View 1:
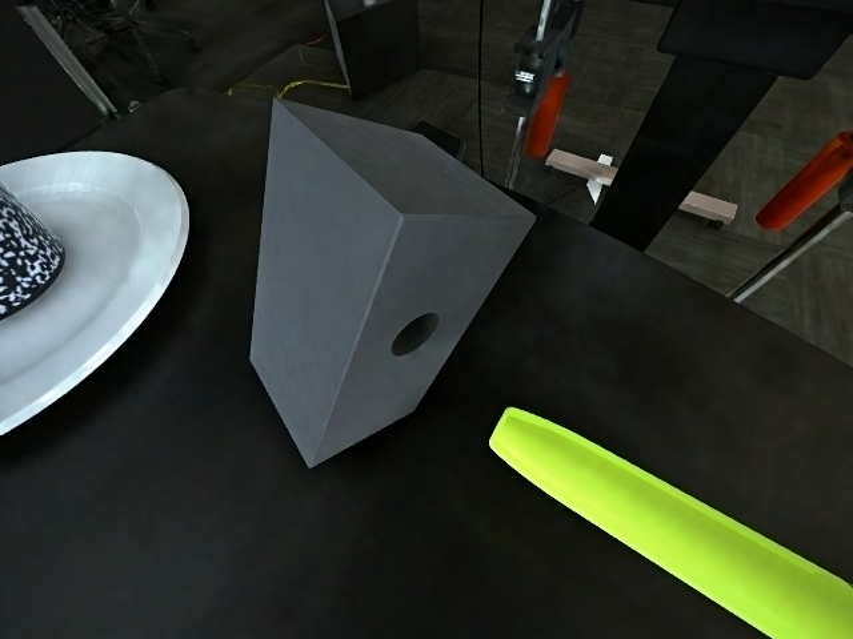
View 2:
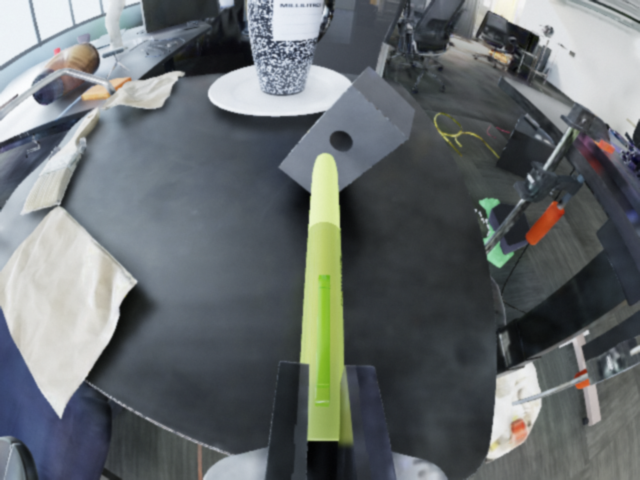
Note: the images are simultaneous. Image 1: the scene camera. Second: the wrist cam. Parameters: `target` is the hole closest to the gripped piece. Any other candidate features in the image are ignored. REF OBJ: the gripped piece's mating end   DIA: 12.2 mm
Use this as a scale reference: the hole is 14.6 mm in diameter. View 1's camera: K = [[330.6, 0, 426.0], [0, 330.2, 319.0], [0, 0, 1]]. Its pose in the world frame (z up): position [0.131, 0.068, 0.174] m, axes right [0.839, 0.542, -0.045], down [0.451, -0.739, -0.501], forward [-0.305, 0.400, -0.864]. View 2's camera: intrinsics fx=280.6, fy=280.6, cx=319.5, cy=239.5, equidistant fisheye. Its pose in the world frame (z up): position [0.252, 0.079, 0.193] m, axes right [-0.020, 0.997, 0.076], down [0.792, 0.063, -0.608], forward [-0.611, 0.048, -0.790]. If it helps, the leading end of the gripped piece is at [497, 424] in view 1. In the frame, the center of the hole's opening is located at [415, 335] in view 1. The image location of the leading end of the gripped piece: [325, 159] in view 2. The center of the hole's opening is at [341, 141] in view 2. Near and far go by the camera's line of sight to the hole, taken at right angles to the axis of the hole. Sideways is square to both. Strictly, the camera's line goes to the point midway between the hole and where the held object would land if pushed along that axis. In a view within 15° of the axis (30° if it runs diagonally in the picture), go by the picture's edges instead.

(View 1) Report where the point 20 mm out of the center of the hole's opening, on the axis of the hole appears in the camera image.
[470, 397]

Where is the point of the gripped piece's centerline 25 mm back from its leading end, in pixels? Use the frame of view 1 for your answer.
[630, 504]

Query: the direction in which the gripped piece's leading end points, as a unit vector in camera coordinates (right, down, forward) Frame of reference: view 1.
[-0.83, -0.43, 0.35]

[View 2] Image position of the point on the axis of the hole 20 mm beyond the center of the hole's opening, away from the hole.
[330, 158]

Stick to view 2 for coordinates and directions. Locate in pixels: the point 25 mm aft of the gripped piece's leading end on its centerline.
[324, 189]

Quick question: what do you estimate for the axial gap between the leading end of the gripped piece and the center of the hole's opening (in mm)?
28.2

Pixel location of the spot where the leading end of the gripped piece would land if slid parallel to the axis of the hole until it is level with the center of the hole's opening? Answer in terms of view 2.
[341, 135]

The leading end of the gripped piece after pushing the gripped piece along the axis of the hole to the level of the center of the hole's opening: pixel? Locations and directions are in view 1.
[412, 327]

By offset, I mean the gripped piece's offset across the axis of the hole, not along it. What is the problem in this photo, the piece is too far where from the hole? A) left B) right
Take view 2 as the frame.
A

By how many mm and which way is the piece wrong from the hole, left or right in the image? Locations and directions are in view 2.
2.0 mm left

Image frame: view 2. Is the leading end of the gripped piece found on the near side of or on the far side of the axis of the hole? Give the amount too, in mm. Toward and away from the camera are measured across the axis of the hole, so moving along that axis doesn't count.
3.9 mm to the near side

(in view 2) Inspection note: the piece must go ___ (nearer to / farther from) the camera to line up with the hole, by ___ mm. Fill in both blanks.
Farther from, 3.9 mm

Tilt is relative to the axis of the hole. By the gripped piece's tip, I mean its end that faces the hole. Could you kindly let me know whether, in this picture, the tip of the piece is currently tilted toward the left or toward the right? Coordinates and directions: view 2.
The tip is tilted toward the left.

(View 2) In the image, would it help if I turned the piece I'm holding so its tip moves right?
Yes

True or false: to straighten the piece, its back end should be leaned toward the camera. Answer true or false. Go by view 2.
false

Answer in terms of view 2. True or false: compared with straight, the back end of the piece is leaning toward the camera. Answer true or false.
true

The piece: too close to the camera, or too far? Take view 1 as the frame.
Too close

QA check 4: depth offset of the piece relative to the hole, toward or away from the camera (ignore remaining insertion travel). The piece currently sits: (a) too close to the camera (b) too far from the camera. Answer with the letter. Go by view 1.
a
